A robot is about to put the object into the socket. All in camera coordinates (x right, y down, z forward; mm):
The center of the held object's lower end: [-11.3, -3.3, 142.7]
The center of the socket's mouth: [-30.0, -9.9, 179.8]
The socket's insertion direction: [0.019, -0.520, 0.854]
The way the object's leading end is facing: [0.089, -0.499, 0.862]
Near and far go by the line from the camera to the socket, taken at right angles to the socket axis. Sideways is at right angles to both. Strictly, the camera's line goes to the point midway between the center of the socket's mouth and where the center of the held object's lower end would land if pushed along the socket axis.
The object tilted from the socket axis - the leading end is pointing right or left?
Right
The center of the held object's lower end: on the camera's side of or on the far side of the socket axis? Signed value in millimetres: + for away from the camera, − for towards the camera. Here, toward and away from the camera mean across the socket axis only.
-18.7
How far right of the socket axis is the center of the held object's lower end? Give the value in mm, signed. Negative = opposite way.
14.6
